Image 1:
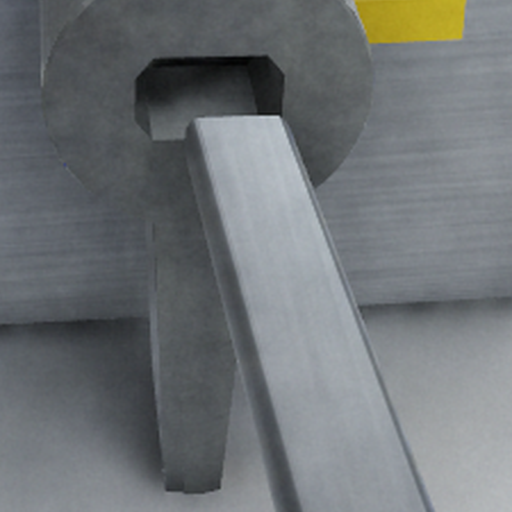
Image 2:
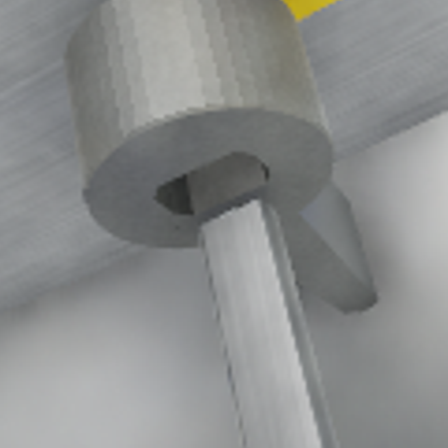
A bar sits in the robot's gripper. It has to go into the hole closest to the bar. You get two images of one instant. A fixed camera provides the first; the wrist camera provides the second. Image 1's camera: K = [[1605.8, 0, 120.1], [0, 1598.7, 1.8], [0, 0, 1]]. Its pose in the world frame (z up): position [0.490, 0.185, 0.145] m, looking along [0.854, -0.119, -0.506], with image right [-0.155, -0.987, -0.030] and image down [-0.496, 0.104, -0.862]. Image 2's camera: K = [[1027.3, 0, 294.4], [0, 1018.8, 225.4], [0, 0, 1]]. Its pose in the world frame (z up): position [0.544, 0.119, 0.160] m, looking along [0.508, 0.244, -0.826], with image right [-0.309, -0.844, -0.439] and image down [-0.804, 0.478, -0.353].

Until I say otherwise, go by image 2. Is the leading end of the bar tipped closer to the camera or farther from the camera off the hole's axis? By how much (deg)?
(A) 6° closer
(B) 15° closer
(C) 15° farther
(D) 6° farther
D
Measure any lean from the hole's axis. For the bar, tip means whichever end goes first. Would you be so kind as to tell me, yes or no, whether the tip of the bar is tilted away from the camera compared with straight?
Yes
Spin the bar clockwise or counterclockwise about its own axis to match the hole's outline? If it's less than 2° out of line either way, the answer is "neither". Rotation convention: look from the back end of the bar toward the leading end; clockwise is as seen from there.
neither
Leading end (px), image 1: (234, 133)
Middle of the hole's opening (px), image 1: (209, 98)
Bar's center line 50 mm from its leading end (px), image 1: (348, 494)
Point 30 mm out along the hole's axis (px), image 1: (246, 297)
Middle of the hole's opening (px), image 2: (212, 185)
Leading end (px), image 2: (235, 215)
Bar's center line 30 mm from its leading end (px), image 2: (285, 427)
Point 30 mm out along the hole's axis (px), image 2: (260, 397)
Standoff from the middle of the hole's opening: 5.4 mm
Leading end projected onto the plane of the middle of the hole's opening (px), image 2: (227, 180)
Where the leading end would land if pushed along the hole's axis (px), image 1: (228, 101)
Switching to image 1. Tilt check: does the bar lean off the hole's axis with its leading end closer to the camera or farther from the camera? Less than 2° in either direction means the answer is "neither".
Farther
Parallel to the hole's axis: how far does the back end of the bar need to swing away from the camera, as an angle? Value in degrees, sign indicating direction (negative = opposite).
5
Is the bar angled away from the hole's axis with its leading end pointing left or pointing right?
Left
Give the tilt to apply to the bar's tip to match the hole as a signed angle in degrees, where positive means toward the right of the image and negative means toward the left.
+3°
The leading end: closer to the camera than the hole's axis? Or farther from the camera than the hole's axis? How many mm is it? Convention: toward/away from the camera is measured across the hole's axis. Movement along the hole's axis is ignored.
Farther, 0.9 mm
